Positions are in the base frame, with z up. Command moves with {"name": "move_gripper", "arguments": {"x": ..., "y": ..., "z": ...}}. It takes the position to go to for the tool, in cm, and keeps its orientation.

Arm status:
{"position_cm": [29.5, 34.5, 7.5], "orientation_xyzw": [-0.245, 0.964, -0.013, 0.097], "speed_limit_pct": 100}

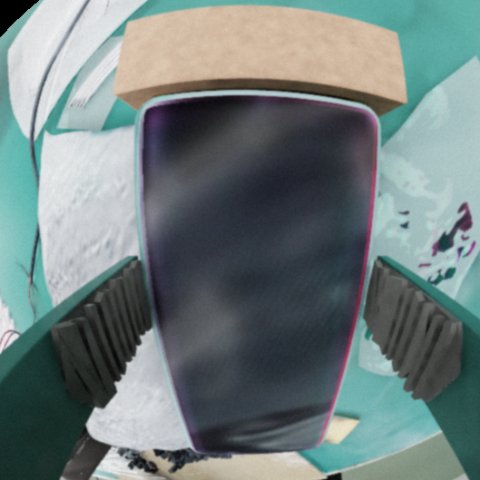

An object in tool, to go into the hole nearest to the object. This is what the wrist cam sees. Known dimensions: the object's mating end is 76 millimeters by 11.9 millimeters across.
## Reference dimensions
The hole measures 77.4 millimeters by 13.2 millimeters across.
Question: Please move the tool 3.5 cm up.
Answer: {"name": "move_gripper", "arguments": {"x": 29.5, "y": 34.5, "z": 11.0}}
